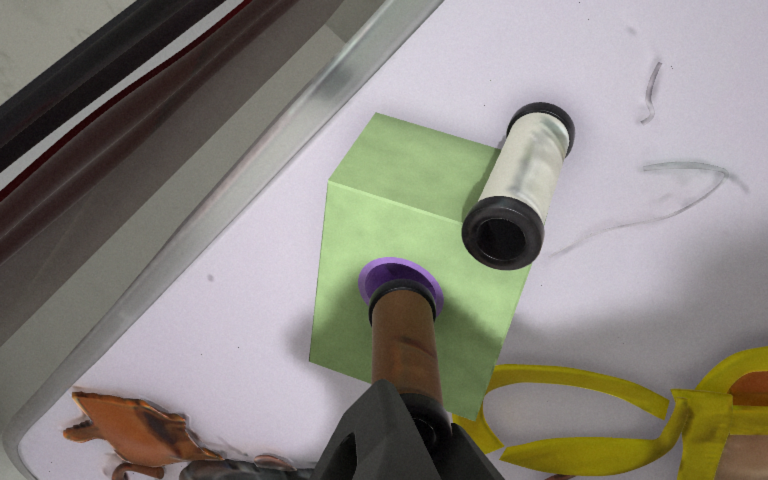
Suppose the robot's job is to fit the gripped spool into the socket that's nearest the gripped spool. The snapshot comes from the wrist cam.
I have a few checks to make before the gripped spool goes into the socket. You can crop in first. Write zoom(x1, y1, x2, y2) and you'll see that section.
zoom(230, 180, 480, 430)
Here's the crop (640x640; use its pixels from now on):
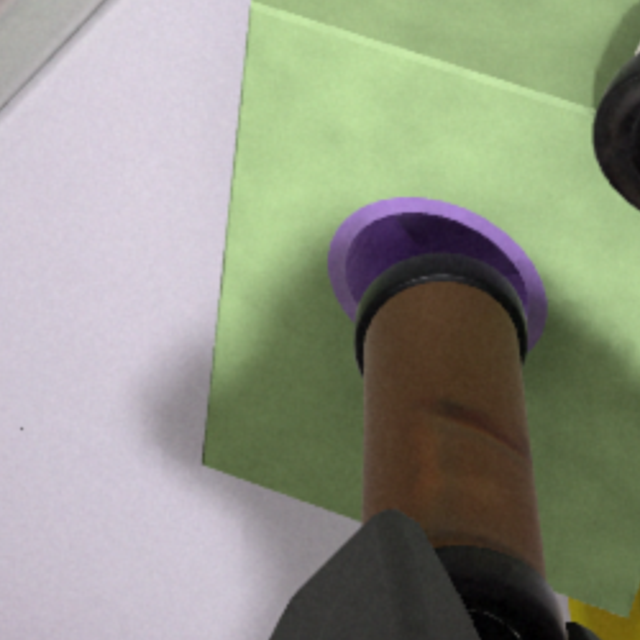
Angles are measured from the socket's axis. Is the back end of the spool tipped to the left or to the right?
right
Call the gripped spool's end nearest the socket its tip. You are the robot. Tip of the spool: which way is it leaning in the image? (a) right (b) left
b
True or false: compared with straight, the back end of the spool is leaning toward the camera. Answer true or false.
true
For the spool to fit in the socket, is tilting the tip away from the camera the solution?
No
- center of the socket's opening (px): (435, 288)
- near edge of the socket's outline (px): (465, 224)
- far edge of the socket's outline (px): (408, 348)
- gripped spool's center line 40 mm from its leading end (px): (455, 550)
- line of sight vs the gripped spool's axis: 30°
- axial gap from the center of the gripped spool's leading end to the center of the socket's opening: 5.3 mm
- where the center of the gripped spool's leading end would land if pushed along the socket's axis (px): (454, 294)
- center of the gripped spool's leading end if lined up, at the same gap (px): (421, 319)
